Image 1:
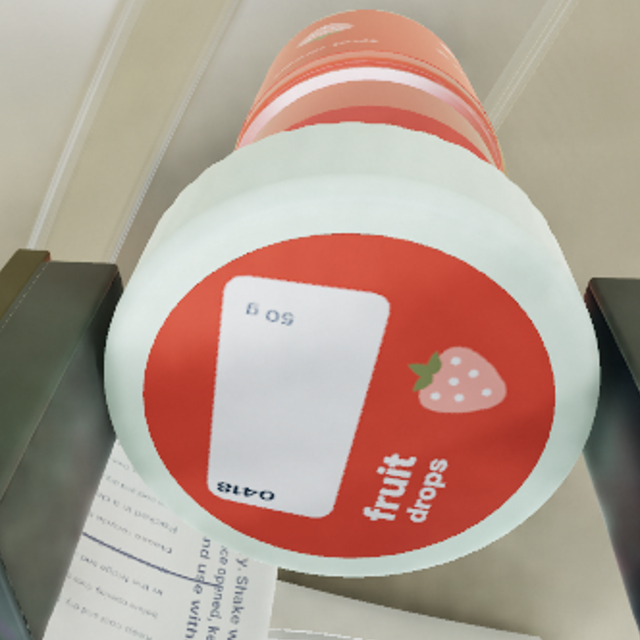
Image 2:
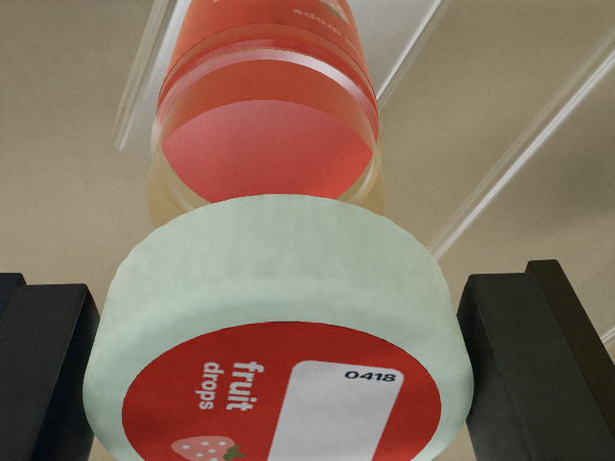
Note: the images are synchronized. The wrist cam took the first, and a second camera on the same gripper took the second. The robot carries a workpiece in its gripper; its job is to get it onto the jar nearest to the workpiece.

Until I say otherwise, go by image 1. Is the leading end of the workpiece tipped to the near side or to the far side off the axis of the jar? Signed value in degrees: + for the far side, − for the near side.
0
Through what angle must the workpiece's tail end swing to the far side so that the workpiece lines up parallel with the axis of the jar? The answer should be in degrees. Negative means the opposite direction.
0
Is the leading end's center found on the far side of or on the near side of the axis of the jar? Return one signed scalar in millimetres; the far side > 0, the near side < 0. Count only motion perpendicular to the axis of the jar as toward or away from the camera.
-3
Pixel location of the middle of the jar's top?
[369, 250]
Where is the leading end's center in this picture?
[352, 332]
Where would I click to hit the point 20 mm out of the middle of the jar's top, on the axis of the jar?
[372, 315]
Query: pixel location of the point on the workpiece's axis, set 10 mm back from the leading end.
[351, 379]
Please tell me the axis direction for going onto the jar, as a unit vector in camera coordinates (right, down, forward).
[0.00, -0.41, 0.91]
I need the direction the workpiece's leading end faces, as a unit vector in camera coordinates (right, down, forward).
[0.02, -0.42, 0.91]
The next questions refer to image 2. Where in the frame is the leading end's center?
[280, 327]
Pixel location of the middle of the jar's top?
[267, 207]
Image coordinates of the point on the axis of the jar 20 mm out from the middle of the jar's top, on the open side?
[264, 279]
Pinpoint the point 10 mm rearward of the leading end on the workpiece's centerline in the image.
[281, 378]
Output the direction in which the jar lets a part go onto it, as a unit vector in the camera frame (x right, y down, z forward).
[-0.03, -0.65, 0.76]
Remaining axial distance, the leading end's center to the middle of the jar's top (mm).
29 mm
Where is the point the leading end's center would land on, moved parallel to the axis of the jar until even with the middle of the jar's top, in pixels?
[281, 217]
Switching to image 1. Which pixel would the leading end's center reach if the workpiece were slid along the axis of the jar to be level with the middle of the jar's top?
[352, 235]
